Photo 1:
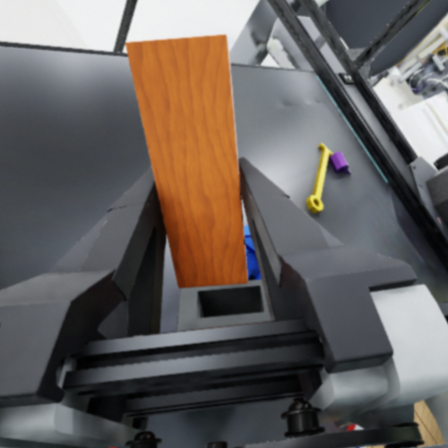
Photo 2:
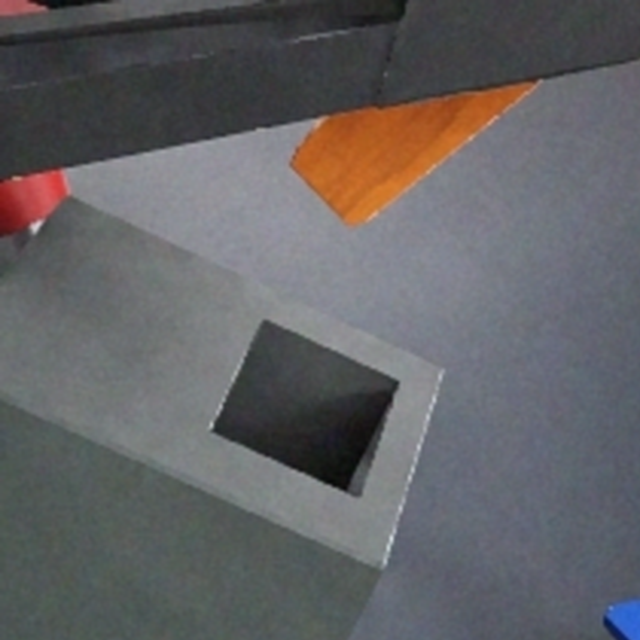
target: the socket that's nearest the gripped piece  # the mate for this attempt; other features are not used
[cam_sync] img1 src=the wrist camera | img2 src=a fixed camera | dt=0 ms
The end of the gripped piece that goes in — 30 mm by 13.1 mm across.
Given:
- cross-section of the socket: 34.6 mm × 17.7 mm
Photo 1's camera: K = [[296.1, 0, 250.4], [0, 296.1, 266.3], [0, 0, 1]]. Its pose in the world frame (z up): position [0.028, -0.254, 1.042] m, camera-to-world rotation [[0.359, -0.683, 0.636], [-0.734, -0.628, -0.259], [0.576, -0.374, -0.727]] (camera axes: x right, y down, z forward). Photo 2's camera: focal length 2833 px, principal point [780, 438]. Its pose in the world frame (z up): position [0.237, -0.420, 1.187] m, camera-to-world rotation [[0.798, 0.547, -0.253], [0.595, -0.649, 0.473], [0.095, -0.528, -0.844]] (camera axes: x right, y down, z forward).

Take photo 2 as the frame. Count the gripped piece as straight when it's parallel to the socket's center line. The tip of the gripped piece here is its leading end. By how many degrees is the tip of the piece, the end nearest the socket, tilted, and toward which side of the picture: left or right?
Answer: 21° to the left

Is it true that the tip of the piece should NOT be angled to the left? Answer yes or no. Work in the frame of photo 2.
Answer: yes

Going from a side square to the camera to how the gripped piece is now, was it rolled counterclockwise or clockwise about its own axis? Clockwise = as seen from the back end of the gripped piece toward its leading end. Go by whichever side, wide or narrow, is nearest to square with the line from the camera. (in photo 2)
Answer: counterclockwise

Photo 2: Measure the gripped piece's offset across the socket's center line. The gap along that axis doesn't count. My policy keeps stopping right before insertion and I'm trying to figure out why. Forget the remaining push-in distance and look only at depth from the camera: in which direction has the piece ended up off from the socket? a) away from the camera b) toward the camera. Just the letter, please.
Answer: a

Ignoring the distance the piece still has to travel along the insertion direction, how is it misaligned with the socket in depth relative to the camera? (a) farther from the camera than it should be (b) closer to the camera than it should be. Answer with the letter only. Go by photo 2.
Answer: a

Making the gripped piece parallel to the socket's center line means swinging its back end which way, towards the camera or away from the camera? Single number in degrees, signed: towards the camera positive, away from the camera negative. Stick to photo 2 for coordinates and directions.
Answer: 1

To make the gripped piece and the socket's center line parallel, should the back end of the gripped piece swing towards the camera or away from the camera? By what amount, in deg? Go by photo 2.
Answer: 1 degree towards

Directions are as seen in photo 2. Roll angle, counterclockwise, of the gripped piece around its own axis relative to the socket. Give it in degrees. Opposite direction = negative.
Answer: -3

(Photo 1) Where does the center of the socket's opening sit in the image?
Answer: [229, 301]

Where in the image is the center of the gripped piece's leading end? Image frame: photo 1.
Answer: [214, 281]

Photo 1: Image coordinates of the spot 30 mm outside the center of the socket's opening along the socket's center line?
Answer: [224, 261]

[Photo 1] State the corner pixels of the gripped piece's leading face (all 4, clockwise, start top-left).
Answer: [182, 278], [247, 273], [248, 284], [178, 289]

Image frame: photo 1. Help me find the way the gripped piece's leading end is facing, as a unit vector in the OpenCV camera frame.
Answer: [0.07, 0.90, 0.42]

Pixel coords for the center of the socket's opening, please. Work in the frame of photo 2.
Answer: [309, 404]

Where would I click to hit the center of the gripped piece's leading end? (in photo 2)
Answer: [343, 161]

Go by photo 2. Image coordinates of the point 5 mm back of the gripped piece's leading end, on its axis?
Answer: [375, 132]

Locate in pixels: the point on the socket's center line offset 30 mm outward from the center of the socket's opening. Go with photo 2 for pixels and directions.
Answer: [418, 177]

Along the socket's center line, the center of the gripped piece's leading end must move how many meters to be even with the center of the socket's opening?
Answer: 0.0261 m

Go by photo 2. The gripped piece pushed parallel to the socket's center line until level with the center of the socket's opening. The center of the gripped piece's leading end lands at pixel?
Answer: [251, 357]

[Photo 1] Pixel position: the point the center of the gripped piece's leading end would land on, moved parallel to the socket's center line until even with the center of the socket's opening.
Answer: [220, 314]

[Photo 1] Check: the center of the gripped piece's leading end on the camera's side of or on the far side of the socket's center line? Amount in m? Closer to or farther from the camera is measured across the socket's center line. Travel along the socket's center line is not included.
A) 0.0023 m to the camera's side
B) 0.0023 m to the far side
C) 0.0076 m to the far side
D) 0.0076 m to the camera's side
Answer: D

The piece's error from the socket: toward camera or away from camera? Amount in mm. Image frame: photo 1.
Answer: Toward camera, 7.6 mm.

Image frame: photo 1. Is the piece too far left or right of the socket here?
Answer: left

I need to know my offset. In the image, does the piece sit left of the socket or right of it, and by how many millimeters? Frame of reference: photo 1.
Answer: Left of it, 5.9 mm
